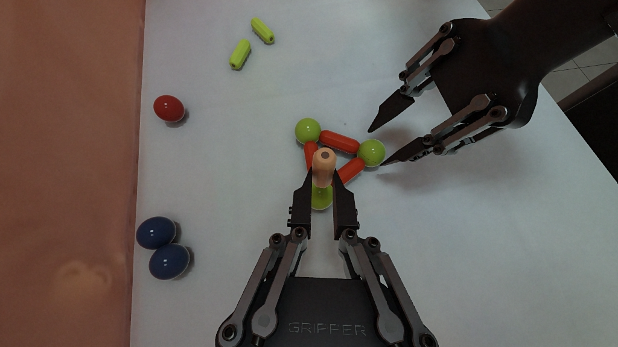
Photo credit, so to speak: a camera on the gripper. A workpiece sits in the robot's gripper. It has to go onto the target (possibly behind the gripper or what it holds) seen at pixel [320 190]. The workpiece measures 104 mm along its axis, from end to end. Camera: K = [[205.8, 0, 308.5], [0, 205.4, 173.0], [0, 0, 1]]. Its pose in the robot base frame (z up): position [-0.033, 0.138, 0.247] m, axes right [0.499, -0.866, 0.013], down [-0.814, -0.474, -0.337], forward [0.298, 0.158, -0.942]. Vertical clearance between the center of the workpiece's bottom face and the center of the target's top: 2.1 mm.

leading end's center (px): (320, 190)
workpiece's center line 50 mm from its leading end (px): (323, 170)
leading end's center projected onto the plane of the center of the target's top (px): (320, 190)
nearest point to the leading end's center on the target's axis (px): (320, 190)
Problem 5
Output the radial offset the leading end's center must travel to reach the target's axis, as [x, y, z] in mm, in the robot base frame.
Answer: [0.0, 0.3, 0.0]
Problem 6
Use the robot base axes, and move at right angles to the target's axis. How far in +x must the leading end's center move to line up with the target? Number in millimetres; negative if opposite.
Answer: 0.0
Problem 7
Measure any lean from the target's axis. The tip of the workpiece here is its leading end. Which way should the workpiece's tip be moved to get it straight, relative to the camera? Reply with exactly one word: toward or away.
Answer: away
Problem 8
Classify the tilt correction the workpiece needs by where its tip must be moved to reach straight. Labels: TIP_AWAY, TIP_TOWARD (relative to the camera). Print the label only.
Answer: TIP_AWAY
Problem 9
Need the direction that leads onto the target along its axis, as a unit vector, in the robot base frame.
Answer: [0.00, 0.00, -1.00]
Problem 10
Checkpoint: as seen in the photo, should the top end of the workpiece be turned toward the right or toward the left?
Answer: right
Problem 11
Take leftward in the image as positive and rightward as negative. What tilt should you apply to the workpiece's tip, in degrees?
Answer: 2°
